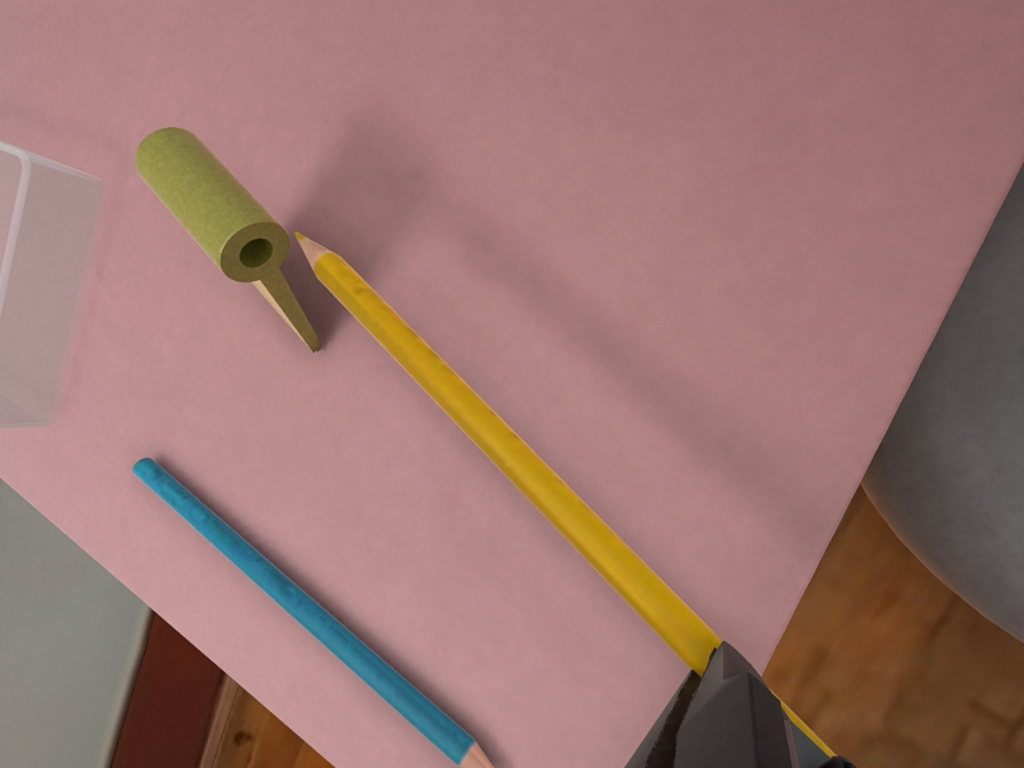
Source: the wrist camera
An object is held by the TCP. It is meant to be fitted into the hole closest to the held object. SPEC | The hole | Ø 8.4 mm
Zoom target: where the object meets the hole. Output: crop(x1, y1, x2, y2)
crop(200, 140, 380, 320)
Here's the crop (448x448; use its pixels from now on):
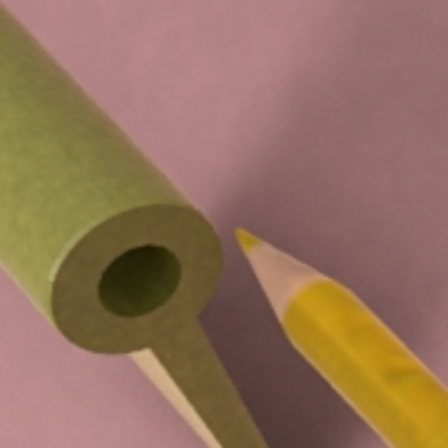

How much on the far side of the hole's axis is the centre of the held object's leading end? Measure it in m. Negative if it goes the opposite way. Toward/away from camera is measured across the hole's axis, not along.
0.0026

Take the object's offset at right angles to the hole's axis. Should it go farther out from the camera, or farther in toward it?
Farther in toward the camera, 2.6 mm.
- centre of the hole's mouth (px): (140, 281)
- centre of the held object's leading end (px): (237, 231)
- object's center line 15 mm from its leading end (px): (327, 323)
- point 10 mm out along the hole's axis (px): (198, 346)
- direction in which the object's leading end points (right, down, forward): [-0.68, -0.66, 0.31]

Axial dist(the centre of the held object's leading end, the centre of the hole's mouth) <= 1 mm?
yes
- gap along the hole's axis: 0.0003 m
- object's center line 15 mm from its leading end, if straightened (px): (327, 324)
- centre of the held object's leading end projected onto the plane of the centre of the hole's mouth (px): (235, 229)
